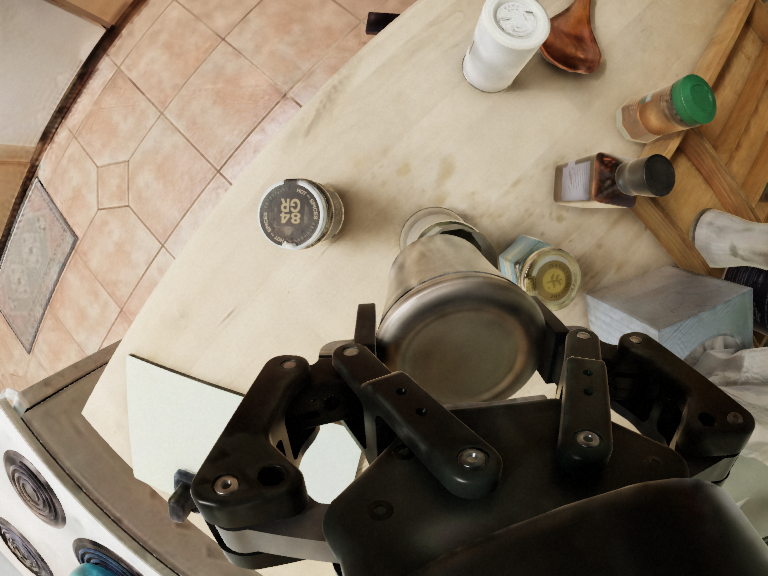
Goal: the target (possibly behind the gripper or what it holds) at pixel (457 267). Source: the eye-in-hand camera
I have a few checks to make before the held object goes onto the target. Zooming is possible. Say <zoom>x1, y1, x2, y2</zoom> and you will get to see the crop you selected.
<zoom>350, 160, 560, 370</zoom>
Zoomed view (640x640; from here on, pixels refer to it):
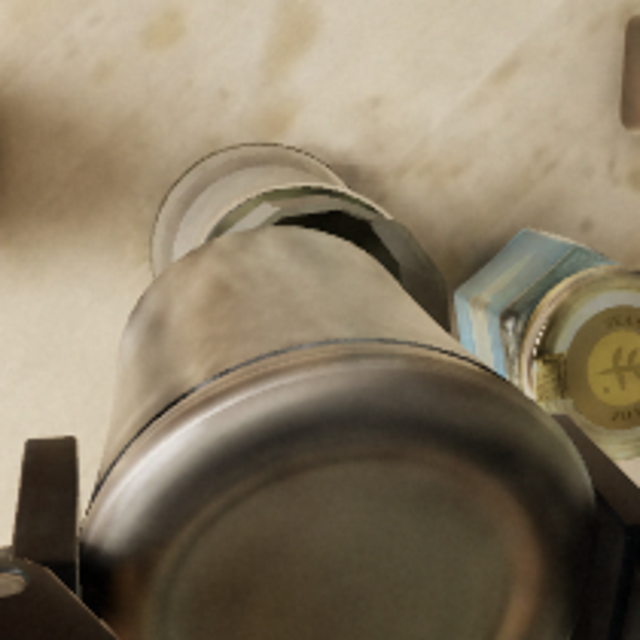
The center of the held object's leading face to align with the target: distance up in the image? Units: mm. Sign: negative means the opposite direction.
+4.7
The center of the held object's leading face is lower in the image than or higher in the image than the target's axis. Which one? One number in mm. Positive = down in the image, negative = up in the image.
+4.7
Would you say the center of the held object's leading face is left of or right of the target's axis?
Left
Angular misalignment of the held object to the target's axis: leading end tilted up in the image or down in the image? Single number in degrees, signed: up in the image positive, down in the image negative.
+18
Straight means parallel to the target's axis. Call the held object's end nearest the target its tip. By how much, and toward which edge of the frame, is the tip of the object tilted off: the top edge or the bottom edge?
18° toward the top edge
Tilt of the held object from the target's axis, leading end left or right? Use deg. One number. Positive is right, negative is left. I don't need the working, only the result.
-5
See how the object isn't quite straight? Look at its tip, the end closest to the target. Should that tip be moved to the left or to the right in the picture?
Right
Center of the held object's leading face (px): (268, 365)
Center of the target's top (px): (328, 328)
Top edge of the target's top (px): (331, 199)
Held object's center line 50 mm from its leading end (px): (329, 555)
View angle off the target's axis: 11 degrees
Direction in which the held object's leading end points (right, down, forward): [-0.04, -0.49, 0.87]
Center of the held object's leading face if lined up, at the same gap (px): (337, 337)
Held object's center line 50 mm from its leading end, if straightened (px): (300, 435)
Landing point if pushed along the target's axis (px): (263, 355)
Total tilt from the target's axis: 19 degrees
